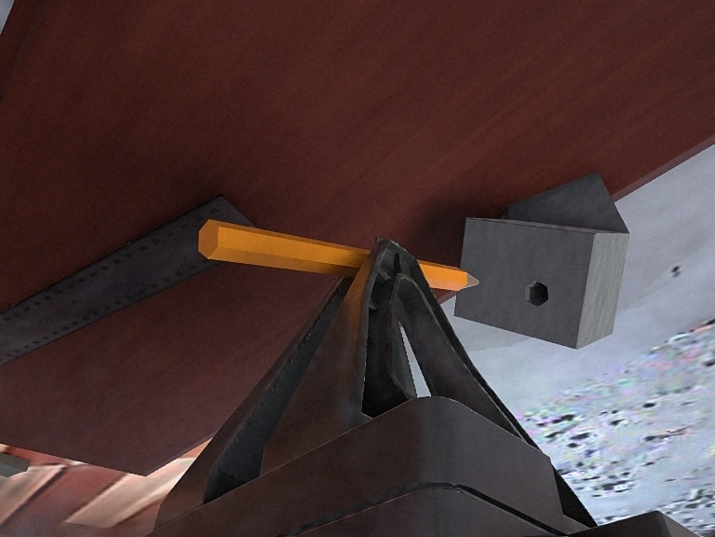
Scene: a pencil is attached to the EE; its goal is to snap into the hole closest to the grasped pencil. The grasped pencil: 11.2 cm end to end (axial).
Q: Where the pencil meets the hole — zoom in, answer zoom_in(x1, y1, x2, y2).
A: zoom_in(410, 200, 560, 350)
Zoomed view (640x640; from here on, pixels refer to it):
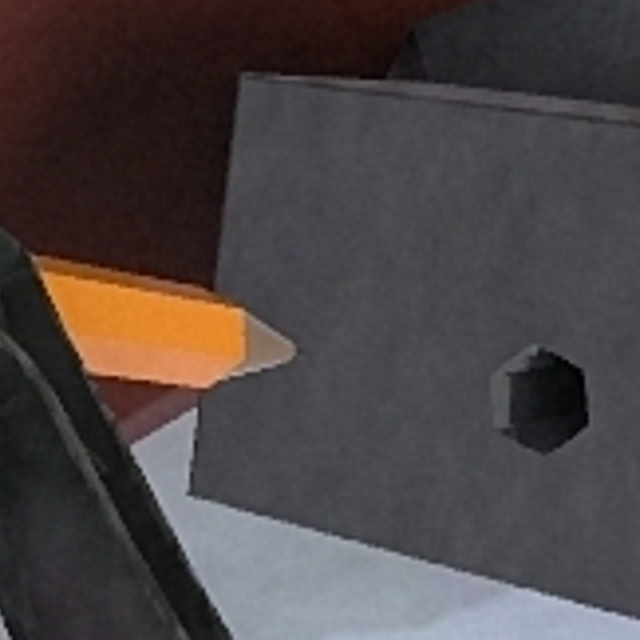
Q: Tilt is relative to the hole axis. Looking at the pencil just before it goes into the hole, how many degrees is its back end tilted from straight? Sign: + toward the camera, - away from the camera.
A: +3°
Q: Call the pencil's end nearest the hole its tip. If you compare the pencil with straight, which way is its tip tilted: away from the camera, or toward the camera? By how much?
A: Away from the camera, 3 degrees
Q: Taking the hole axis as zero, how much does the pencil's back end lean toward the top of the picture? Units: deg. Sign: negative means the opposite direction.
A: 8
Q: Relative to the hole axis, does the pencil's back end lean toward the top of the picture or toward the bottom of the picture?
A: up
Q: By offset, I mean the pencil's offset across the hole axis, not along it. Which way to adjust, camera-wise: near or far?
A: Near.
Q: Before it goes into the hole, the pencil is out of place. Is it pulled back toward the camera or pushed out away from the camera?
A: Pushed out
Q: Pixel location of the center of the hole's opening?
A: [538, 400]
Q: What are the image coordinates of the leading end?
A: [308, 354]
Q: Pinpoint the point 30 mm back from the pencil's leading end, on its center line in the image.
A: [115, 323]
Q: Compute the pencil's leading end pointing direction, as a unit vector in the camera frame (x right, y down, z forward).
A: [0.66, 0.10, 0.75]
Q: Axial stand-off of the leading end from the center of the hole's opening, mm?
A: 28.7 mm
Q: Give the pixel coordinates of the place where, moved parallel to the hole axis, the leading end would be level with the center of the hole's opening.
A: [460, 333]
